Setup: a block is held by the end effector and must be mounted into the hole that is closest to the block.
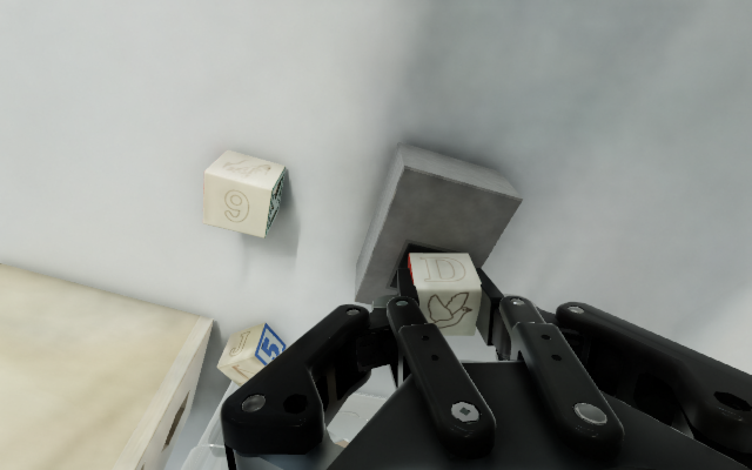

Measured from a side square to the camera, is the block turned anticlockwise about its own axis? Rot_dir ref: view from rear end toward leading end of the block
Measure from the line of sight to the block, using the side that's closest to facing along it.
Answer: No
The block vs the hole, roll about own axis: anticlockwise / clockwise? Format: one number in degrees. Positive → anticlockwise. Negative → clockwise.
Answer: 17
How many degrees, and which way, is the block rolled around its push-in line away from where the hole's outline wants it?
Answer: 17° counterclockwise.
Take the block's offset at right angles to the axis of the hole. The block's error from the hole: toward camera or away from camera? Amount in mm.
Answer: Away from camera, 2 mm.
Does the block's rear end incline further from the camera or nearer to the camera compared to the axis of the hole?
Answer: Nearer
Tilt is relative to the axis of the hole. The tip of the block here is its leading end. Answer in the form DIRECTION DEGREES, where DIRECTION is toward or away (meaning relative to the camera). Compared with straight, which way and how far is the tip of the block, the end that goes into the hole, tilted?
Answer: away 4
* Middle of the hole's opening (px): [426, 272]
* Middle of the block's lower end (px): [435, 275]
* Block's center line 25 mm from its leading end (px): [444, 307]
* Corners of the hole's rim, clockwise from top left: [408, 242], [465, 256], [442, 297], [389, 286]
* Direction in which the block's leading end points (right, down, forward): [0.00, -0.50, 0.87]
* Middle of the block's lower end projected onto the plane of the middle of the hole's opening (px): [435, 273]
